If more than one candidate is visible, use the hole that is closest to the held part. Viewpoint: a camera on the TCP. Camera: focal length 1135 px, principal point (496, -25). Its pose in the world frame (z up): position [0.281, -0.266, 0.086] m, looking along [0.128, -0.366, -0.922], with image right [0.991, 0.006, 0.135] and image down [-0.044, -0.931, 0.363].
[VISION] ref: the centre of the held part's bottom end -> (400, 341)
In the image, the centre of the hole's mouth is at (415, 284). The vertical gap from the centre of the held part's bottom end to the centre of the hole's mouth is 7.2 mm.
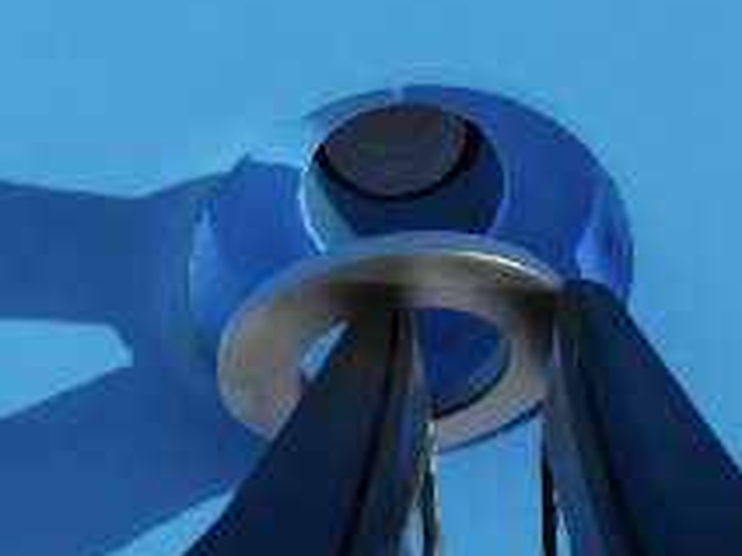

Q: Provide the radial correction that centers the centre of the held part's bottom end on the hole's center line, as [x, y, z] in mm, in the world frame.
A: [1.8, 0.3, 0.0]
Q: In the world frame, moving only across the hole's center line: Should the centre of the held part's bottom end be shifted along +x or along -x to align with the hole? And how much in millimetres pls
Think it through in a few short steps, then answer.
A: Move right ≈ 1.8 mm, along [1.00, 0.06, 0.00]
Move farther from the camera ≈ -0.2 mm, along [0.06, -1.00, 0.00]
x: 1.8 × 1.0 + -0.2 × 0.06 = 1.8 mm
Final answer: 1.8 mm +x
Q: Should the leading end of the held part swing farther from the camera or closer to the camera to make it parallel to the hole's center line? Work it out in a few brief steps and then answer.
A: If it were straight, the held part would be seen about 39° from end-on
It's seen about 58° from end-on
Its rear end leans 58 - 39 = 19° farther from the camera, so its leading end points closer to the camera
Final answer: Farther
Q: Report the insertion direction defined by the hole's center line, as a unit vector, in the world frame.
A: [0.00, 0.00, -1.00]
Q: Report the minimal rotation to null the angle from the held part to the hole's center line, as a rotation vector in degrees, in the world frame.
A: [-18, -2, 0]
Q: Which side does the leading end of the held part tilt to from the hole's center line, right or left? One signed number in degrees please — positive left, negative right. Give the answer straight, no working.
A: +1
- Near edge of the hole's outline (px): (397, 87)
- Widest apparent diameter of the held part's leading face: 359 px
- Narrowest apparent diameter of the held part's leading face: 200 px
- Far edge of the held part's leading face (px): (409, 431)
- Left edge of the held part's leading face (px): (220, 368)
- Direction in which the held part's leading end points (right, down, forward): [-0.16, -0.63, 0.76]
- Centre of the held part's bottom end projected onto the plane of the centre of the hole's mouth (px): (396, 289)
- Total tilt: 18°
